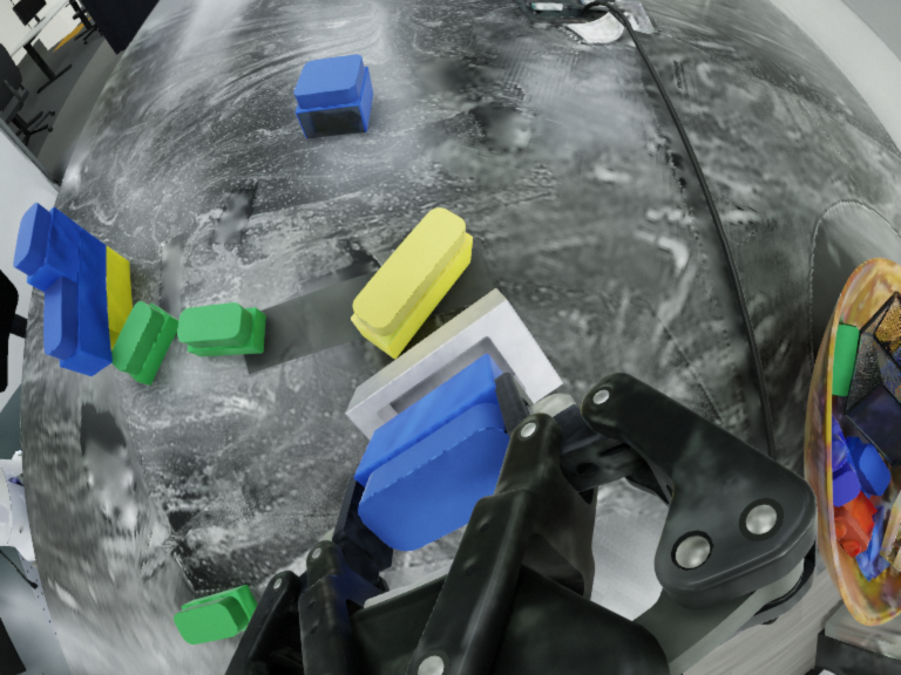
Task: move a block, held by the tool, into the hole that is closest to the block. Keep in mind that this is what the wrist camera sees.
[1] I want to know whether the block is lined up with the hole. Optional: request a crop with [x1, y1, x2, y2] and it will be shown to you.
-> [260, 220, 570, 530]
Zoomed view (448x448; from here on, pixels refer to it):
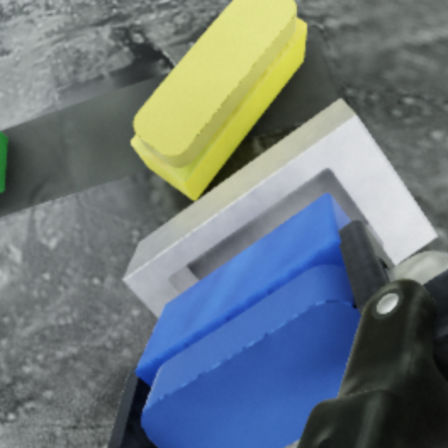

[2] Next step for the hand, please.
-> Swing the block's back end 4° right and 3° farther from the camera, pivoting on its leading end. Move the block 1.3 mm right and 1.2 mm closer to the camera. Then slide it straight in.
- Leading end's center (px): [273, 290]
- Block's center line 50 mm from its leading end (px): [265, 386]
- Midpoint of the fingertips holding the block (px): [258, 314]
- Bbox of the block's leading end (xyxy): [162, 190, 388, 374]
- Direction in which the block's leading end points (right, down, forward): [0.03, -0.24, 0.97]
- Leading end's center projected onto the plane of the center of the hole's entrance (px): [271, 266]
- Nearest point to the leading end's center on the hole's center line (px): [277, 286]
